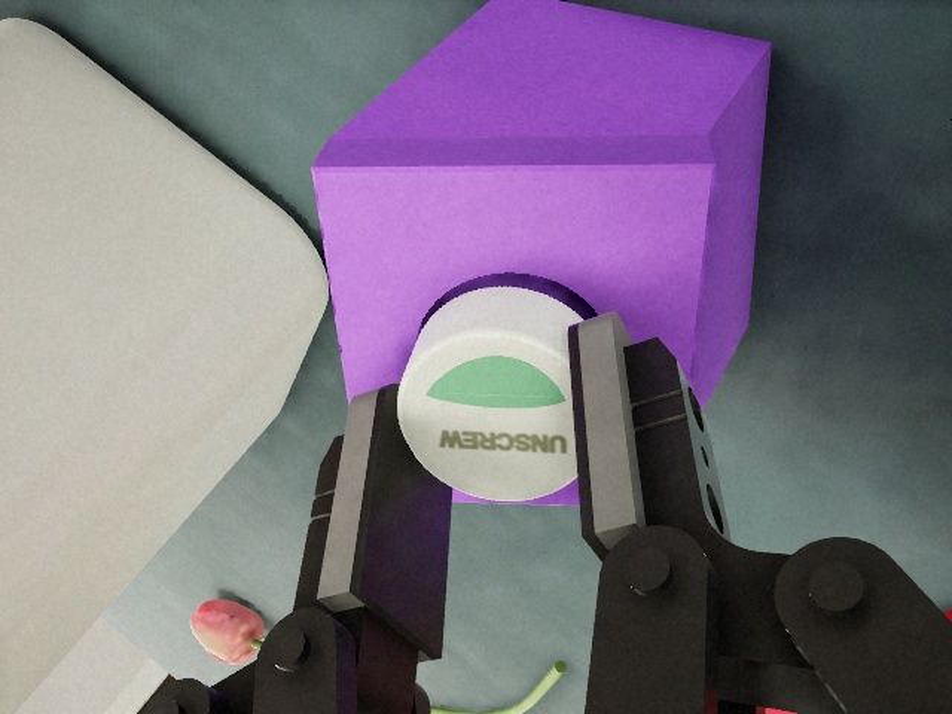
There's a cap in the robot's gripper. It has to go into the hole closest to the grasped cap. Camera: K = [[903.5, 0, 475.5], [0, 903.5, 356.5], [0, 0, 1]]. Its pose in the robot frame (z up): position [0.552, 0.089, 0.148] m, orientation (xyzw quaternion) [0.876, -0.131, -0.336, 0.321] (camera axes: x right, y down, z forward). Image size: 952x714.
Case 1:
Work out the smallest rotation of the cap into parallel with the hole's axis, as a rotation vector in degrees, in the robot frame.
[4, 2, -2]

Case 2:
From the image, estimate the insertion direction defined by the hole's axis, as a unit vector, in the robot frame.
[-0.48, 0.00, -0.88]

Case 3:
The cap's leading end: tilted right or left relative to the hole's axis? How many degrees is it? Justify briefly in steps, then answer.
Leading end at (509, 374)
10 mm back along its center line: (500, 408)
If it were straight, that would be at (505, 412)
The difference has a component of 5.2 px left
At about 6.57 px/mm, that's 5.2 / 6.57 = 0.8 mm
Its tail end leans asin(0.8 / 10) = 5° that way, so its leading end points right
Final answer: right, 5 degrees

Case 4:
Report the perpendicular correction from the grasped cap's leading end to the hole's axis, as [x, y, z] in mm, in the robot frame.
[0.3, 0.0, -0.1]

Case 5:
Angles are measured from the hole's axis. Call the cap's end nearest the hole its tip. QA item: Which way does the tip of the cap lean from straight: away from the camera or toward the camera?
The tip leans 3° away from the camera.

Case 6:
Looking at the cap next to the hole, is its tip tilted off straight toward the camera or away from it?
Its tip is tilted off away from the camera.

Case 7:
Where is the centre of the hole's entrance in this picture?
(512, 359)

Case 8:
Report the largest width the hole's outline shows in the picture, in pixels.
198 px

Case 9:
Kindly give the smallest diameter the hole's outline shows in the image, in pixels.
162 px

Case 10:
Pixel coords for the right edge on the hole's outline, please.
(611, 369)

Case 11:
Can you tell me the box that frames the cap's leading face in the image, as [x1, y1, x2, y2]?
[414, 285, 608, 453]

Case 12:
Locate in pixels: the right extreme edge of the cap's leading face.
(607, 388)

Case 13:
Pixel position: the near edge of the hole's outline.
(521, 273)

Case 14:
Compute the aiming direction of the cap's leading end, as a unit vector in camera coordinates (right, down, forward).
[0.16, -0.51, 0.85]

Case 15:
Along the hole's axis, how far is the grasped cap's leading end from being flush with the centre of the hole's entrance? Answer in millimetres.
4.0 mm

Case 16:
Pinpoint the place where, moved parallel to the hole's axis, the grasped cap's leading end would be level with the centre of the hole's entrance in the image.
(511, 359)
